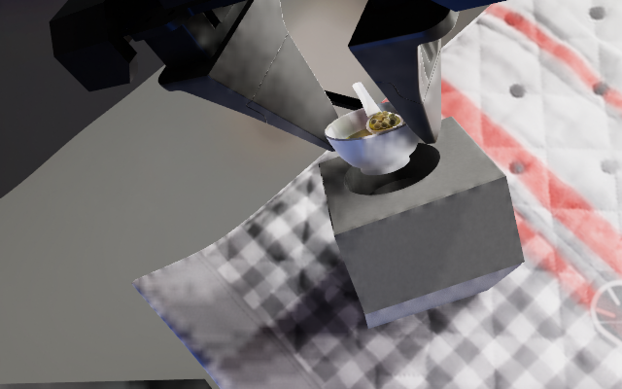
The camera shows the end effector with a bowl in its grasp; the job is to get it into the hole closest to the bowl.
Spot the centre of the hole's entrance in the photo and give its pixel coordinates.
(390, 167)
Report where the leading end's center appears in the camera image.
(385, 164)
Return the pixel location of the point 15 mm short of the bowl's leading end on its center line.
(376, 130)
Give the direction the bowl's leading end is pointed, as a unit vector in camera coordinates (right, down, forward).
[0.28, 0.88, 0.38]
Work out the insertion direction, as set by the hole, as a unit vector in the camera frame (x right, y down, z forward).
[0.33, 0.83, 0.45]
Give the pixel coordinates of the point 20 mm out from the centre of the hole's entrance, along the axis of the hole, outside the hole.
(377, 125)
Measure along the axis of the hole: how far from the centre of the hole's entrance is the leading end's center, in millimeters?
3 mm
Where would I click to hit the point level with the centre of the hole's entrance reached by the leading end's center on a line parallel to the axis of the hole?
(387, 170)
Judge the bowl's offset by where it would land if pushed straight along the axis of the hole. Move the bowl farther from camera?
Yes
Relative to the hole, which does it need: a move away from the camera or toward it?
away
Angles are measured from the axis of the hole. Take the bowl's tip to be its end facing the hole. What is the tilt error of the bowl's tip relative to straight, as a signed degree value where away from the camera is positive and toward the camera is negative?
-5°
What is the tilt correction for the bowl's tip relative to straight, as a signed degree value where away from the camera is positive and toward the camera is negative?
+5°
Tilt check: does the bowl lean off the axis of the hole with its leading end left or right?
left
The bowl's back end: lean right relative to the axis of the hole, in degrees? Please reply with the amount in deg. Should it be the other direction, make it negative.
3
